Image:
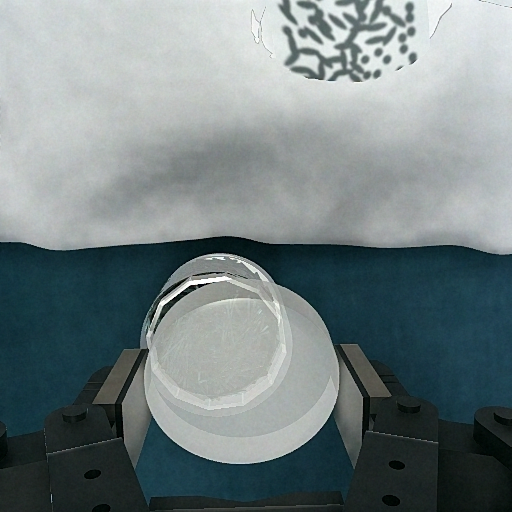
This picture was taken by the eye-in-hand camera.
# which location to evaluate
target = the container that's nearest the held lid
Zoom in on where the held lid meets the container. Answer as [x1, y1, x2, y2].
[90, 190, 390, 490]
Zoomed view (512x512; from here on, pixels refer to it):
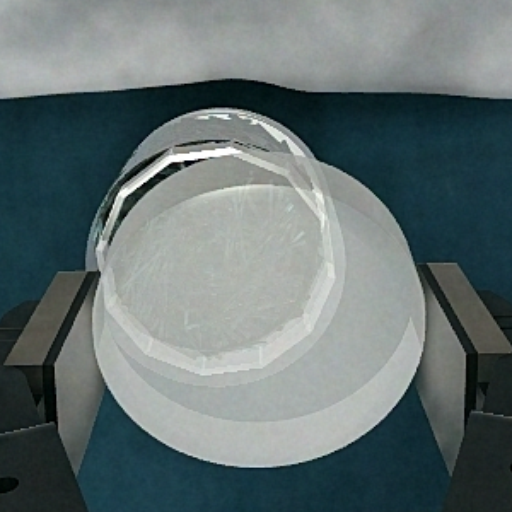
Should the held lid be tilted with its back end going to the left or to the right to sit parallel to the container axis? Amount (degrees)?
1° left
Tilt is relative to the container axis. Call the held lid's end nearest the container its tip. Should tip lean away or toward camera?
away
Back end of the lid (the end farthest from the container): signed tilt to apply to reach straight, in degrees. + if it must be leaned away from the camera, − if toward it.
-10°
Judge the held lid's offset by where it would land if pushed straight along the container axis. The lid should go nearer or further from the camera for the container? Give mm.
Further, 3.5 mm.
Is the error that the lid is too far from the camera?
No
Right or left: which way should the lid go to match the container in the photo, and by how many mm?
Left, 8.3 mm
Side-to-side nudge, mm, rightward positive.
-8.3 mm
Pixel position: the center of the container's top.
(216, 264)
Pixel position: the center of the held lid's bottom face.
(259, 295)
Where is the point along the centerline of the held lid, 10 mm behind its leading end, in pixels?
(260, 328)
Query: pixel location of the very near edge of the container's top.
(223, 148)
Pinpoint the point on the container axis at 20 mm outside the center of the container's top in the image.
(211, 303)
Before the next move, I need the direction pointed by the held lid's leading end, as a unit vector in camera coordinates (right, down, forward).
[-0.04, -0.35, 0.94]
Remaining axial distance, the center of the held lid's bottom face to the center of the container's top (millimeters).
23.4 mm
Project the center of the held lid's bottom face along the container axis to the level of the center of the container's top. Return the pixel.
(259, 250)
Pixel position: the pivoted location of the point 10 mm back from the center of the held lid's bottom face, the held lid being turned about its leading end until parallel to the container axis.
(259, 318)
